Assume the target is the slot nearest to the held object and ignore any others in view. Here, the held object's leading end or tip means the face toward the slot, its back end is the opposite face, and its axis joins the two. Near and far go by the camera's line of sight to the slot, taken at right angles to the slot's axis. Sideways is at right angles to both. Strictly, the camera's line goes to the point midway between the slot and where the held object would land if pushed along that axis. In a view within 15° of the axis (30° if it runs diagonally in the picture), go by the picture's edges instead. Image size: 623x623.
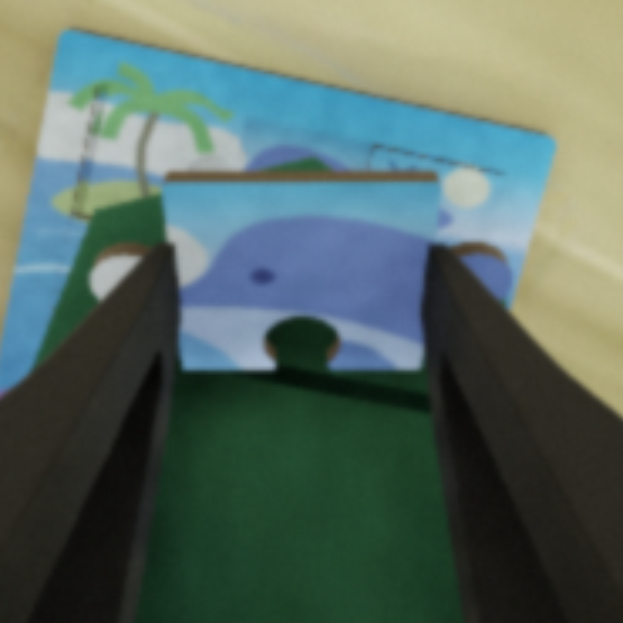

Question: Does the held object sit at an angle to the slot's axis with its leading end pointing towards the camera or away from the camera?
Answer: Towards

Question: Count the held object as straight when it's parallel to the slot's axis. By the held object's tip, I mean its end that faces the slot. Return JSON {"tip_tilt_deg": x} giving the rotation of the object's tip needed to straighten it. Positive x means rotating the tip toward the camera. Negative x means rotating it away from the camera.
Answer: {"tip_tilt_deg": -9}

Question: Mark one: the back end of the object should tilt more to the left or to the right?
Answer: right

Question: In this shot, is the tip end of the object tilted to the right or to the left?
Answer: It's tilted to the right.

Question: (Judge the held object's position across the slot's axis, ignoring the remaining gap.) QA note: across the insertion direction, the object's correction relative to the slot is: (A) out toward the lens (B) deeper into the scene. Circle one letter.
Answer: B

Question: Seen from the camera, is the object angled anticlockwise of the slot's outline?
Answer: Yes

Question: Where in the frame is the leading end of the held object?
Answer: [302, 363]

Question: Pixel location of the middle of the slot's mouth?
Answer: [288, 376]

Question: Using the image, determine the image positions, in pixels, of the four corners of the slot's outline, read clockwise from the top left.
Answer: [115, 332], [460, 400], [461, 419], [109, 351]

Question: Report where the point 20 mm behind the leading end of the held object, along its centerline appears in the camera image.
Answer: [301, 276]

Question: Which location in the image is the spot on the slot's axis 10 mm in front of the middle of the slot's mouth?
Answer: [299, 353]

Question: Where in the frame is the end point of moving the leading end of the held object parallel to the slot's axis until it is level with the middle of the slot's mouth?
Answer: [287, 395]
